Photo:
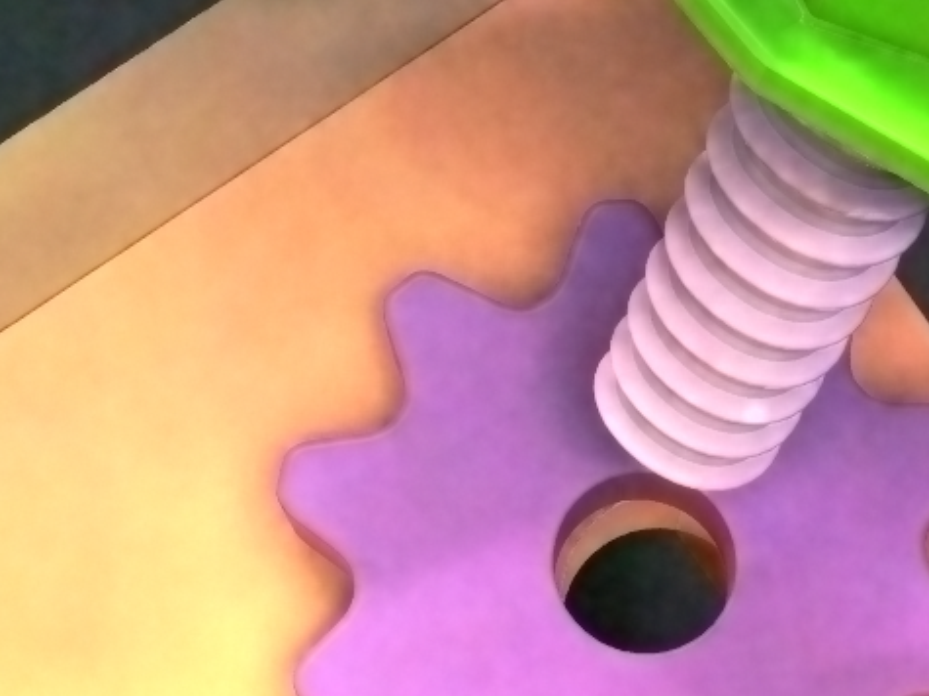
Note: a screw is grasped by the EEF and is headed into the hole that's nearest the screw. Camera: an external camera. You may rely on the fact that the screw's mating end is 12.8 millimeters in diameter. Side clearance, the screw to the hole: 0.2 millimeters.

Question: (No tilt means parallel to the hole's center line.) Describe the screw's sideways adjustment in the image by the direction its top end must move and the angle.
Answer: Left, 13°
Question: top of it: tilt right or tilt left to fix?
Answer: left
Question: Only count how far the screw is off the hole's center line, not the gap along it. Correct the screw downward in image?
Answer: Yes
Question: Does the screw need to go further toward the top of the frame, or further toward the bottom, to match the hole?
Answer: Further toward the bottom
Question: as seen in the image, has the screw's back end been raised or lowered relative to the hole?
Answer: it's been raised.
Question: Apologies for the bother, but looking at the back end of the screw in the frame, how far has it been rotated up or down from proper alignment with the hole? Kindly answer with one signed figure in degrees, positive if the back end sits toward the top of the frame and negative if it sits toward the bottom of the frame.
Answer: +16°
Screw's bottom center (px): (670, 418)
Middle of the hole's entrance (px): (645, 562)
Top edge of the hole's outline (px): (645, 471)
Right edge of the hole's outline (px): (736, 564)
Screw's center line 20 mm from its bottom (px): (769, 233)
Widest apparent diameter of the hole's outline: 184 px
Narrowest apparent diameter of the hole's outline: 178 px
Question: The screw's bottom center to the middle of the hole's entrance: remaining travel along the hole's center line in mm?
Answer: Hard to tell from nearly end-on: about 12 to 29 mm. A side view would settle it.
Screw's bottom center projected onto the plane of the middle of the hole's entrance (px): (656, 490)
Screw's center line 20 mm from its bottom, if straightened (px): (688, 318)
